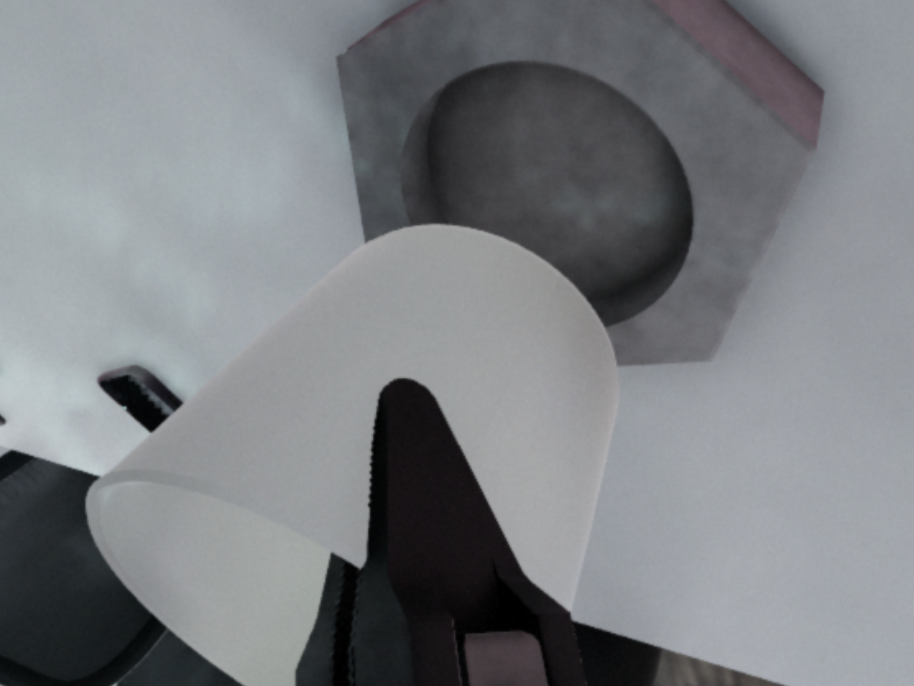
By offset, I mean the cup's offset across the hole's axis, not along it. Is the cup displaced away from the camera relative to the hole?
Yes

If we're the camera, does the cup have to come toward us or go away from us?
toward us

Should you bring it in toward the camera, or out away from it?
In toward the camera

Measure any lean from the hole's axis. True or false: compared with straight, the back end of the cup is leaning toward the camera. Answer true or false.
true

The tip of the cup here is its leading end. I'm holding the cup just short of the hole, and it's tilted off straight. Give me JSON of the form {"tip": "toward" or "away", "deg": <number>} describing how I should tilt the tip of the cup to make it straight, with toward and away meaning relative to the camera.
{"tip": "toward", "deg": 9}

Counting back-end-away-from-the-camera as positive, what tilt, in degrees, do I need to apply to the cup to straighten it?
9 degrees
